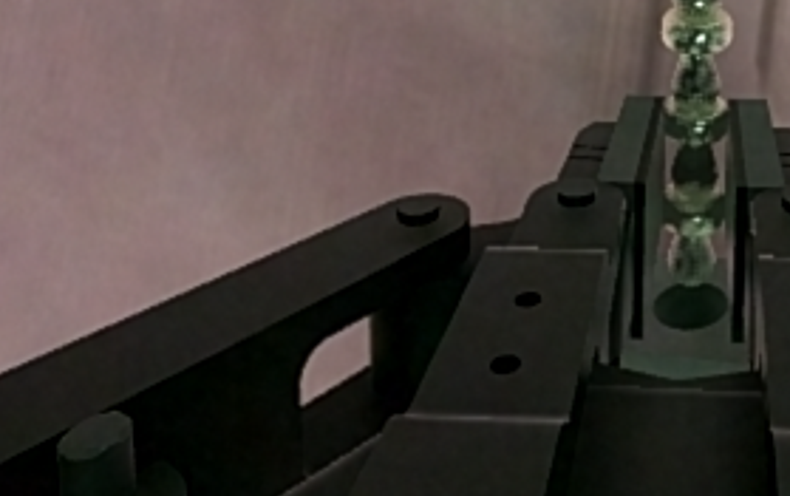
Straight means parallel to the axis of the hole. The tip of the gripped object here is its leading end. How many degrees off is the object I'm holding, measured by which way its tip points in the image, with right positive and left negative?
-4.8°
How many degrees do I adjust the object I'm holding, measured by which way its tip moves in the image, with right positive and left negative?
4.8°
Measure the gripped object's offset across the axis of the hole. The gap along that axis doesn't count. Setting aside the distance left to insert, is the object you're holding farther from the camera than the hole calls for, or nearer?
Farther
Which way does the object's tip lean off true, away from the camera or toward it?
Away
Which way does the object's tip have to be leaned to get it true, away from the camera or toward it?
Toward
